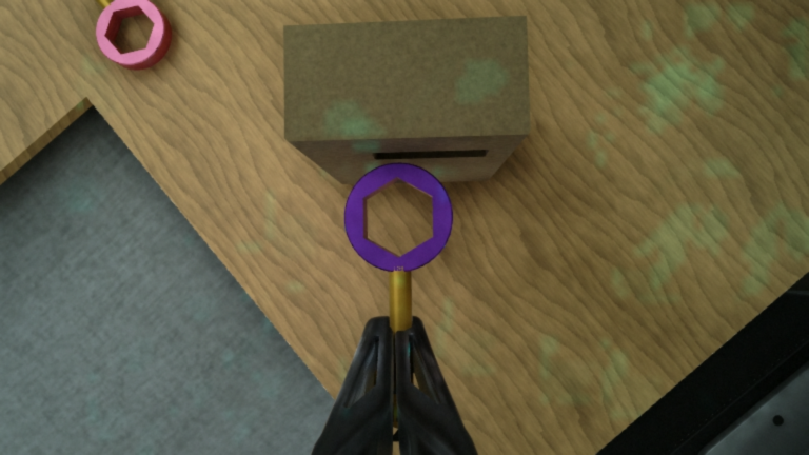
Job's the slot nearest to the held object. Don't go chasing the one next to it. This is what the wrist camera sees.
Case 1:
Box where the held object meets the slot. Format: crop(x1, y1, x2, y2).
crop(160, 70, 520, 430)
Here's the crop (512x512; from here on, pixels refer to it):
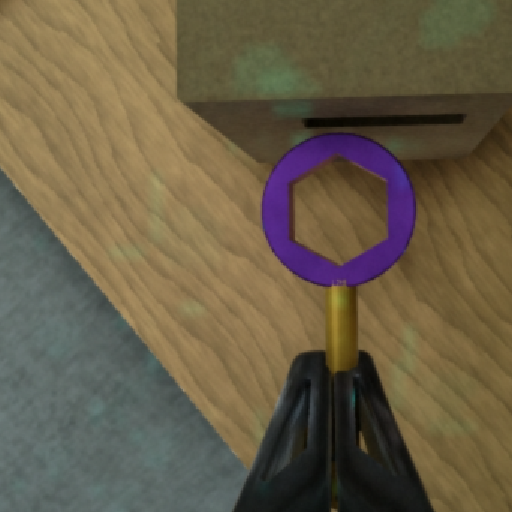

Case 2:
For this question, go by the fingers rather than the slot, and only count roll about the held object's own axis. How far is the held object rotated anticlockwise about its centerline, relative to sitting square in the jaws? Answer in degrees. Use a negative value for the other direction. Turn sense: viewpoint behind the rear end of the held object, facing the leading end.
6

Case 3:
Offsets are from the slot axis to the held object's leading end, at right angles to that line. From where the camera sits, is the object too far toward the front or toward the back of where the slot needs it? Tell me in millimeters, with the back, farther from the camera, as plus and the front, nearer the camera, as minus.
-5 mm

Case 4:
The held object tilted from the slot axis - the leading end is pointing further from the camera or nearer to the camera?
Nearer

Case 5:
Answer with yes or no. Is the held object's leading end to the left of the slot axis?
Yes

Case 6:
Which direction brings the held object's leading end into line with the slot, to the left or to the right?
Right

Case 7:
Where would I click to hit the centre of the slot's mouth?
(383, 121)

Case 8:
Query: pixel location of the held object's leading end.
(338, 134)

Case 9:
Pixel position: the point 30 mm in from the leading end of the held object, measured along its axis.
(341, 343)

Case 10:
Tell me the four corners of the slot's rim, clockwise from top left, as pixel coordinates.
(300, 118), (467, 113), (461, 123), (305, 128)

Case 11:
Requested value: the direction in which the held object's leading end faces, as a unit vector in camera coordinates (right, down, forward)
[-0.01, -1.00, 0.02]

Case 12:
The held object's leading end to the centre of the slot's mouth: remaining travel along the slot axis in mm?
3 mm

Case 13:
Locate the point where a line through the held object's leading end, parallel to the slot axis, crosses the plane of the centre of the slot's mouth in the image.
(338, 114)
